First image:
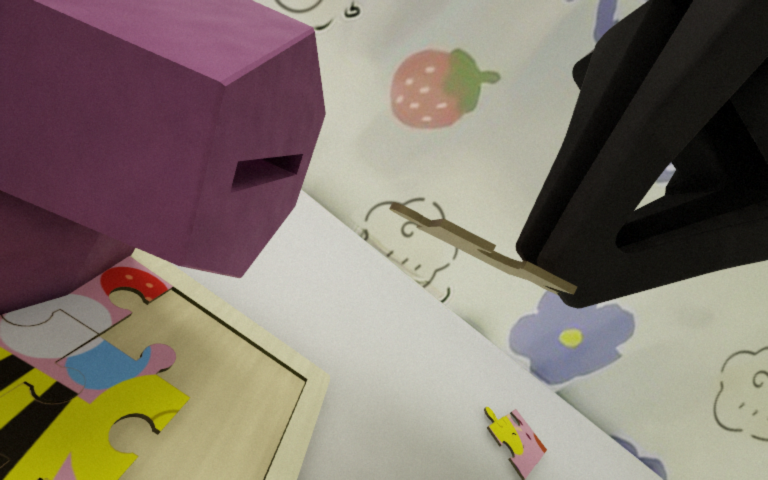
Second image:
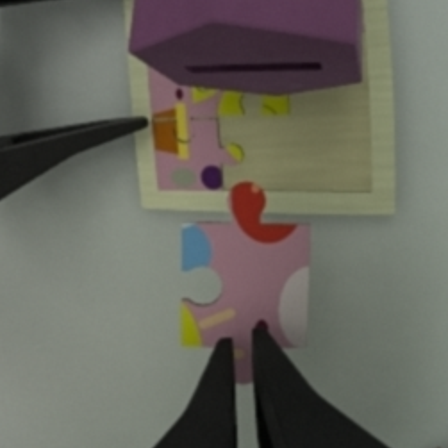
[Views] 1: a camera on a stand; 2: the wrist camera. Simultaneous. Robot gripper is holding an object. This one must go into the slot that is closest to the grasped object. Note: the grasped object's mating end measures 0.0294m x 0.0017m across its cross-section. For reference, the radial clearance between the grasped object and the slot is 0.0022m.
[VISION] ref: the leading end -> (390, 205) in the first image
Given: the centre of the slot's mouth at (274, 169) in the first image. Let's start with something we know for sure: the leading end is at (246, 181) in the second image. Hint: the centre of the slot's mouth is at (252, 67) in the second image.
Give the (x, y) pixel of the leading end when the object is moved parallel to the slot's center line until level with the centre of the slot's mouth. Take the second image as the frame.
(252, 63)
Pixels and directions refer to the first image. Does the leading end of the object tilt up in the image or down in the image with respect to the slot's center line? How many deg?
3.4° up
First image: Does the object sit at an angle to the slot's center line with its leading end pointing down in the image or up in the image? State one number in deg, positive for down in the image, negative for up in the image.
-3.4
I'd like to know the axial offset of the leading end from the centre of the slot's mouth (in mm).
27.8
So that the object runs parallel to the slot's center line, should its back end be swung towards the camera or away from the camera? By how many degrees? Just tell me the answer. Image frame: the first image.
3.6° towards
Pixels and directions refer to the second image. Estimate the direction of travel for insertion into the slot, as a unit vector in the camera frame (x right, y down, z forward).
[0.07, -0.99, 0.12]
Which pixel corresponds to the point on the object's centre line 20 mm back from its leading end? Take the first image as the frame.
(466, 243)
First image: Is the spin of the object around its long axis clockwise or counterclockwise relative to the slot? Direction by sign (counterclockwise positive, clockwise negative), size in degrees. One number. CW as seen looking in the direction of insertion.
-17.5
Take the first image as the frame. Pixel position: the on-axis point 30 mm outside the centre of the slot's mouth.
(394, 221)
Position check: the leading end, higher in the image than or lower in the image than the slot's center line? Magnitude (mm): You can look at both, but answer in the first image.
3.1 mm higher
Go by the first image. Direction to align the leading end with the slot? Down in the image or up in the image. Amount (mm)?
3.1 mm down
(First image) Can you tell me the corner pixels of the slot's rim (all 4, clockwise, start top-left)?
(238, 161), (303, 153), (296, 174), (229, 193)
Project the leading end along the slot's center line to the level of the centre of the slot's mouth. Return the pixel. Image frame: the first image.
(279, 156)
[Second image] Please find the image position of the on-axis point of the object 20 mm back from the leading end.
(246, 268)
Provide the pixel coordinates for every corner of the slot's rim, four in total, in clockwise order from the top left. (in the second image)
(183, 66), (319, 62), (322, 70), (192, 73)
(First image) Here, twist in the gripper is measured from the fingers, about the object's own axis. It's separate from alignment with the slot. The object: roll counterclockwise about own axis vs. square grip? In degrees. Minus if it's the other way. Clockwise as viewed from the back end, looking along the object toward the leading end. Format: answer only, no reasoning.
0.6
